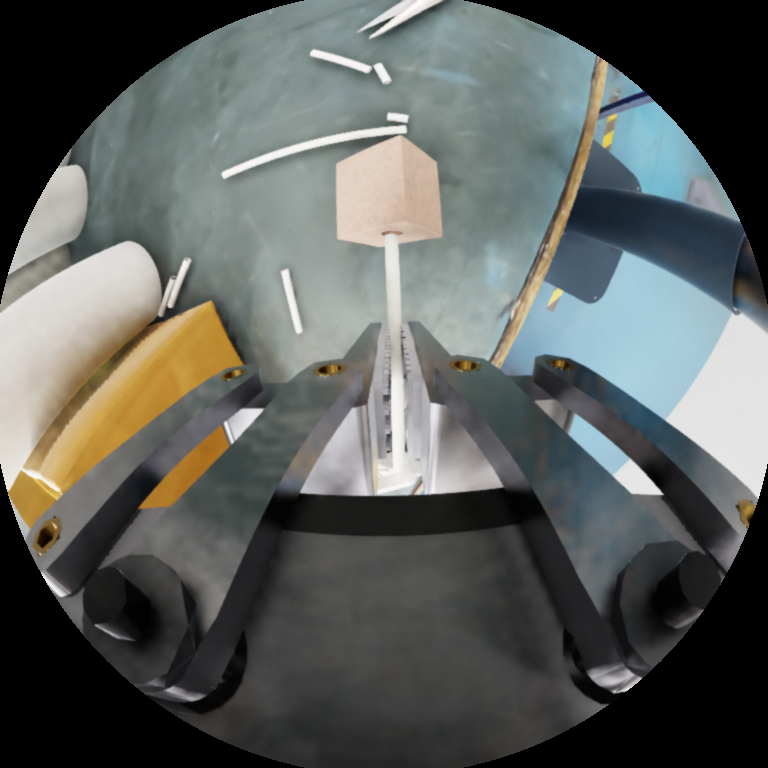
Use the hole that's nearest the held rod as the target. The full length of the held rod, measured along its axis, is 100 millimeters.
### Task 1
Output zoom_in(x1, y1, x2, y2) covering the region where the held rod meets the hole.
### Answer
zoom_in(330, 210, 430, 310)
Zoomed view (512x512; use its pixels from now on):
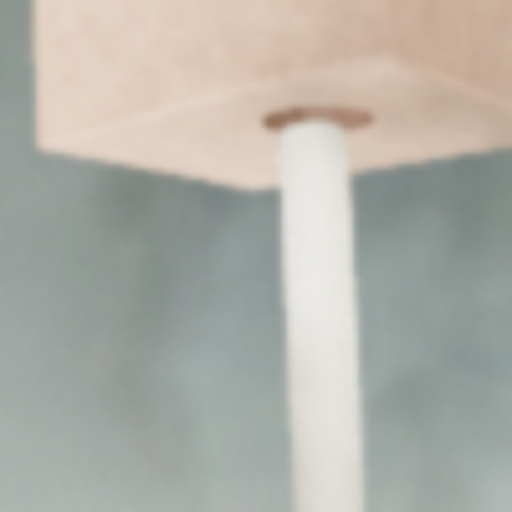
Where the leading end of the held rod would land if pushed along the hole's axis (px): (311, 102)
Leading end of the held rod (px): (312, 132)
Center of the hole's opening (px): (317, 120)
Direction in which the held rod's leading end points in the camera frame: [-0.04, -0.98, -0.20]

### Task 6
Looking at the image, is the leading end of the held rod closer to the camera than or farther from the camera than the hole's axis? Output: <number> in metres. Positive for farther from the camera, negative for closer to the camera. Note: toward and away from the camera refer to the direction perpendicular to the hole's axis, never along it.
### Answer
-0.0060

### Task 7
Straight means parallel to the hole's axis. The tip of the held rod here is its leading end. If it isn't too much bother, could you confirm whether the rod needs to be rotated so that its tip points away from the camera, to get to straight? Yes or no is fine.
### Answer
No

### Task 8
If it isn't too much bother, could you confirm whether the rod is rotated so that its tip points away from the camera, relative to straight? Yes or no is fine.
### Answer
Yes
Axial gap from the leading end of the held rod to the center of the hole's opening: 0.0026 m
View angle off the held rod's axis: 70°
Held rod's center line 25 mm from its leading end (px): (326, 435)
